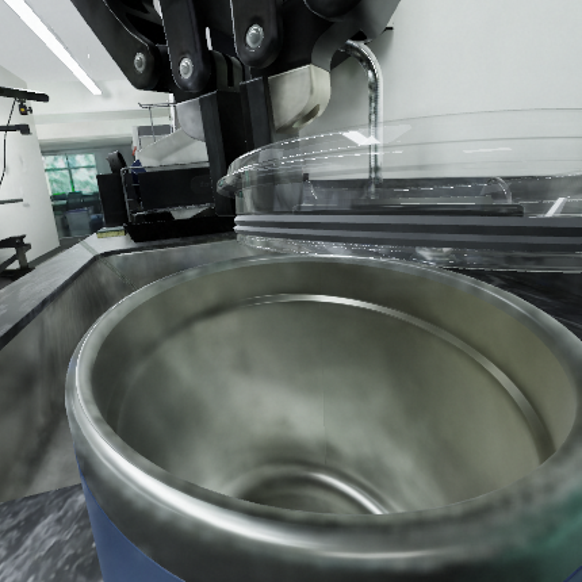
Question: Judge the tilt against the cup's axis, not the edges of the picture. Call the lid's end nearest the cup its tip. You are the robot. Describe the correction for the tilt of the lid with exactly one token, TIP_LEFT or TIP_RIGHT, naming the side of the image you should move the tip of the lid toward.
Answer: TIP_RIGHT
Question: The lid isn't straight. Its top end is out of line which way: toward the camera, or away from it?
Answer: away
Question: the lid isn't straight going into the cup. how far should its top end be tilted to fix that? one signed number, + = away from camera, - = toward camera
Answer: -10°
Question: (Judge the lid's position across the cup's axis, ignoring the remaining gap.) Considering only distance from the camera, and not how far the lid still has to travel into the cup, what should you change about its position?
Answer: Move it closer to the camera
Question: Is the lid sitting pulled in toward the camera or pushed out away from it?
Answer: Pushed out away from the camera, 22 mm.
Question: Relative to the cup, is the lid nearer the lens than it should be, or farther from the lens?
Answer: Farther
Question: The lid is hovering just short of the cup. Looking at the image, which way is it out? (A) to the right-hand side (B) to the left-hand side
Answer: A
